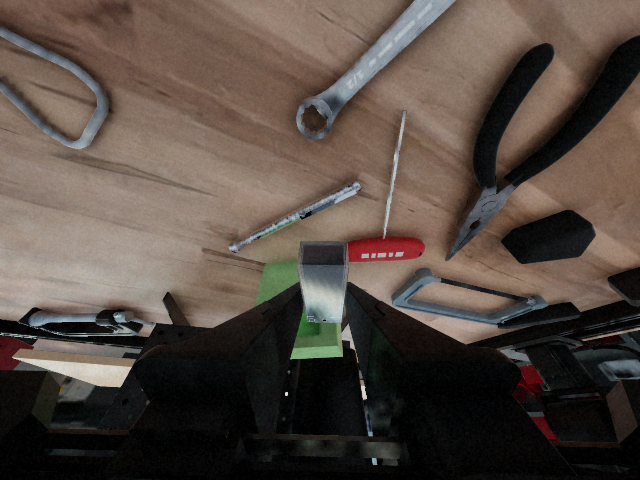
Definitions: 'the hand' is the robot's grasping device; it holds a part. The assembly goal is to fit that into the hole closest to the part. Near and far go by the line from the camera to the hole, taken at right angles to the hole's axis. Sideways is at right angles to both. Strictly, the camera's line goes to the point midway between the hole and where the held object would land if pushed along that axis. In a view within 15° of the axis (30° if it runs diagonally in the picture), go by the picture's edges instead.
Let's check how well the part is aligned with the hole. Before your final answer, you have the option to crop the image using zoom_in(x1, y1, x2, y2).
zoom_in(230, 200, 410, 380)
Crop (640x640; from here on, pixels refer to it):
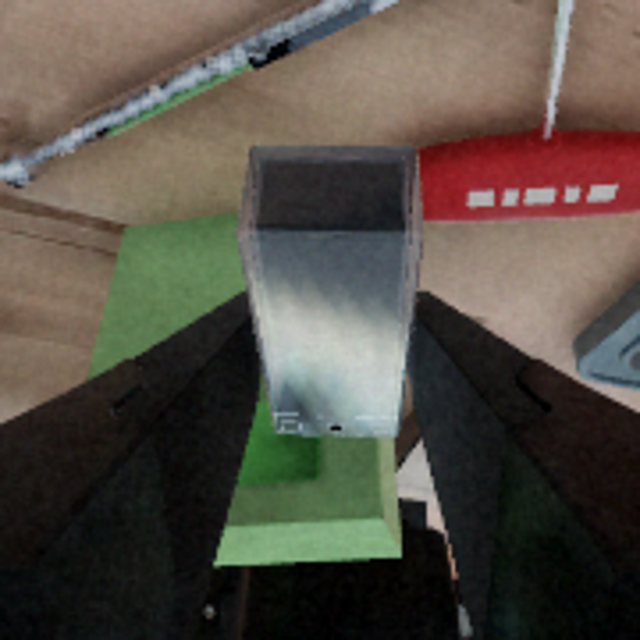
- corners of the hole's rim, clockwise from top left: (216, 405), (321, 396), (321, 480), (207, 487)
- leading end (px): (337, 394)
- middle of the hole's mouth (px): (266, 440)
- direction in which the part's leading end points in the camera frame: [0.03, 0.71, 0.71]
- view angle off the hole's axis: 26°

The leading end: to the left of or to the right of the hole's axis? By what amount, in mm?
right, 17.7 mm

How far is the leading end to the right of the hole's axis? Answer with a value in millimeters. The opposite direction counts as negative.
17.7

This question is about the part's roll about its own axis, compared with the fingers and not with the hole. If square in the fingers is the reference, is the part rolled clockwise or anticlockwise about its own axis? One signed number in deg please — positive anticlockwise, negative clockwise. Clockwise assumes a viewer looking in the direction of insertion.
-1

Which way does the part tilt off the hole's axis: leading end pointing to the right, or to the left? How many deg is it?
left, 10°

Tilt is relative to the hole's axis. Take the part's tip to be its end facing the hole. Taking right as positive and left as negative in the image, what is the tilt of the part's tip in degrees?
-10°
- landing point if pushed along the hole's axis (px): (355, 433)
